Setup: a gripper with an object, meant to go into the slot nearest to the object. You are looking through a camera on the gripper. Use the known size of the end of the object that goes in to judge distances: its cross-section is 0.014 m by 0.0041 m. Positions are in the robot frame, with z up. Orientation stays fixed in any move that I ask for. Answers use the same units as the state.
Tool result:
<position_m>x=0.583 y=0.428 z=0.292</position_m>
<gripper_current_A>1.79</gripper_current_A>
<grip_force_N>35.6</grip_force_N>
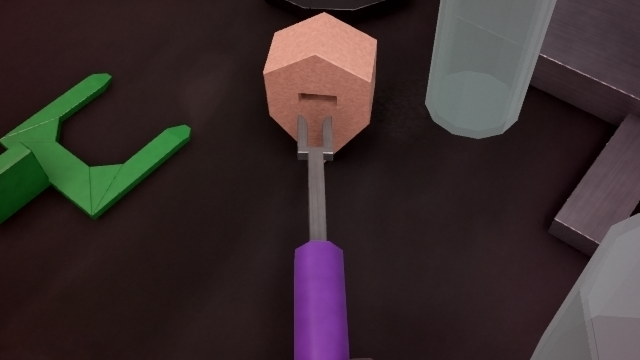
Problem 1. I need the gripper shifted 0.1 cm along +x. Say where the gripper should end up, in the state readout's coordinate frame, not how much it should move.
x=0.584 y=0.428 z=0.292

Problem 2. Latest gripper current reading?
1.79 A
